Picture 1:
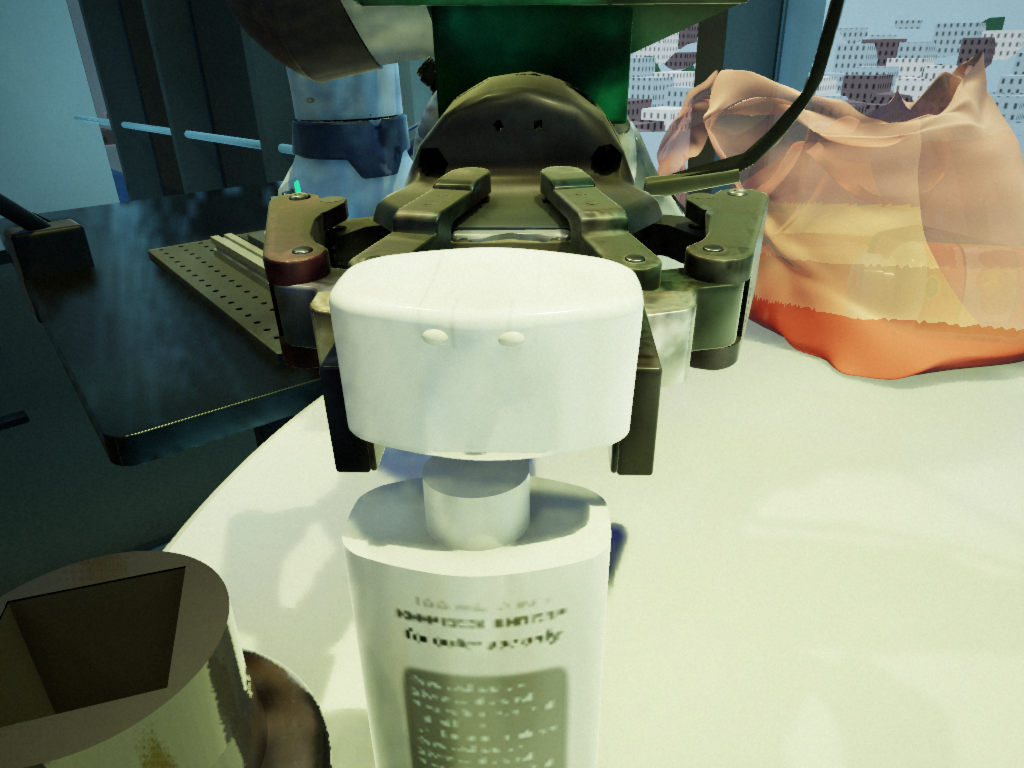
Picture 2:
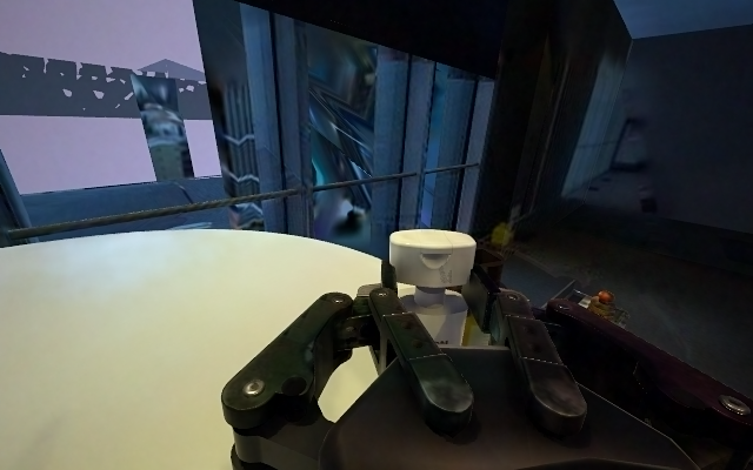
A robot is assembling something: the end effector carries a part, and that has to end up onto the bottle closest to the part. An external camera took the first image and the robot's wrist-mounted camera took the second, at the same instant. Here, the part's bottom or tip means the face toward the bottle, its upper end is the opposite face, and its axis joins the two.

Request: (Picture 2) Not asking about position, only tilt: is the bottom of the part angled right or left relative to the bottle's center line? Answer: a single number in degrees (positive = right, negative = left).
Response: 1

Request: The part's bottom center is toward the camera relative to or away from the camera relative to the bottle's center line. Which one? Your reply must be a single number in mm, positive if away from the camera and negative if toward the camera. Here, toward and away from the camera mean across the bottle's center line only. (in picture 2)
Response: -4

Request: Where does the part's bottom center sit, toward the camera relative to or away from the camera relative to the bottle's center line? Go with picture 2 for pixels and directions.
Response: toward

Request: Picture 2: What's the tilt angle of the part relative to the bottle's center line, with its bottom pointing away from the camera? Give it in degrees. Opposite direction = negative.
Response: -3

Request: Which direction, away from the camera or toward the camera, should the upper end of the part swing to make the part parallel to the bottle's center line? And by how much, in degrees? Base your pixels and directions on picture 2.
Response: 3° toward

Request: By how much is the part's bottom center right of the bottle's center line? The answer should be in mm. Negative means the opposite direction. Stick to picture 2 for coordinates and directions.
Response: -2

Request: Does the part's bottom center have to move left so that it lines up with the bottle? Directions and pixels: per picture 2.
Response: no
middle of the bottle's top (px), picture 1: (475, 467)
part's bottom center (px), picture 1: (490, 409)
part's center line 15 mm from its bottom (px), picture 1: (488, 327)
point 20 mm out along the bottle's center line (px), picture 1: (471, 358)
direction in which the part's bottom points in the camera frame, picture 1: [0.01, 0.88, 0.48]
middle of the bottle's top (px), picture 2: (430, 285)
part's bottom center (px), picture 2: (429, 275)
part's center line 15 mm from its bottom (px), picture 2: (431, 250)
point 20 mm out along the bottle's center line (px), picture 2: (433, 255)
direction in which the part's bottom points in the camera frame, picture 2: [-0.02, 0.95, 0.31]
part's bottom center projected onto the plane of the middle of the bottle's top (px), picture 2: (427, 288)
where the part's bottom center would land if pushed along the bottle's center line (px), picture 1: (491, 455)

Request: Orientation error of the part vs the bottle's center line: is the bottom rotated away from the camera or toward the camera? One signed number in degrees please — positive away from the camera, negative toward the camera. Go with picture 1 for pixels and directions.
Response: 3

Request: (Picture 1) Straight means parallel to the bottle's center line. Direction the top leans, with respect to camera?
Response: Toward the camera.
